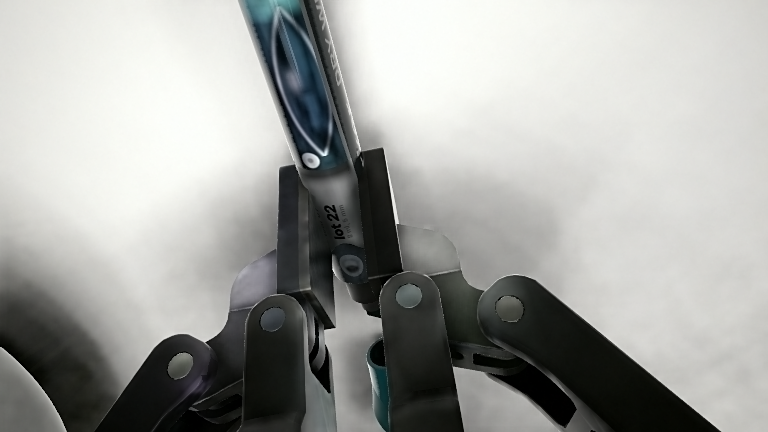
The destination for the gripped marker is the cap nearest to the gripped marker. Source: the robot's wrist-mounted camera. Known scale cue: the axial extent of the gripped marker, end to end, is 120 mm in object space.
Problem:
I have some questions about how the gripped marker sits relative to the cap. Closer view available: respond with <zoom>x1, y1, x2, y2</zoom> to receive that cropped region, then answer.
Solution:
<zoom>310, 200, 500, 390</zoom>
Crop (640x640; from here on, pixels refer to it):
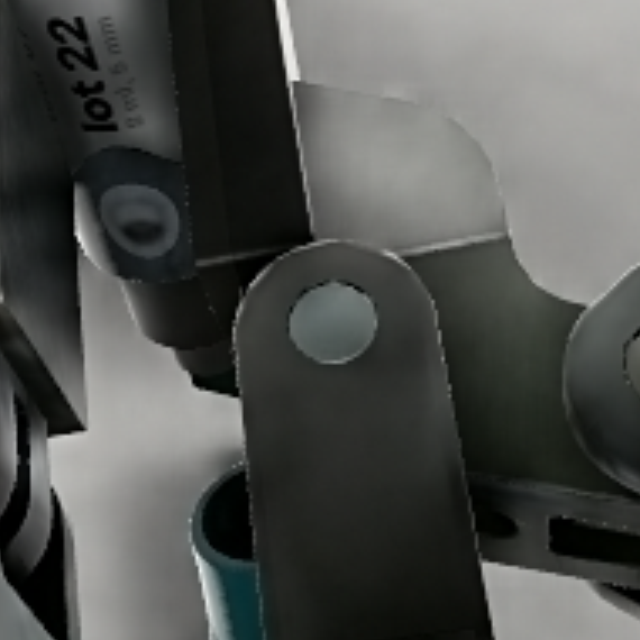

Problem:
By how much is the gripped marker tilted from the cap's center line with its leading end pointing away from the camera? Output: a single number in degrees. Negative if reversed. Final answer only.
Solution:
12

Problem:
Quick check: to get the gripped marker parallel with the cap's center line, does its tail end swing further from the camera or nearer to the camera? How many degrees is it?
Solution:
further, 12 degrees

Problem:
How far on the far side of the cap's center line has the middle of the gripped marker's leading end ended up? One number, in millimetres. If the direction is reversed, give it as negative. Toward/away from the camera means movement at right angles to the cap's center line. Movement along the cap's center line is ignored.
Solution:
-2.3

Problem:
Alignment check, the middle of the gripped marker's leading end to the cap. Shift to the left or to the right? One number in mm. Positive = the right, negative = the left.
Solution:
-0.6
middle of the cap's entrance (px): (266, 509)
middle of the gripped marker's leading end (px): (232, 385)
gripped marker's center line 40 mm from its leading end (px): (139, 75)
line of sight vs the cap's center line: 47 degrees
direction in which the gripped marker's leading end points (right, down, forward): [0.18, 0.75, 0.64]
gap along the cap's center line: 18.2 mm
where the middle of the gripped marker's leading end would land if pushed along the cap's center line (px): (276, 523)
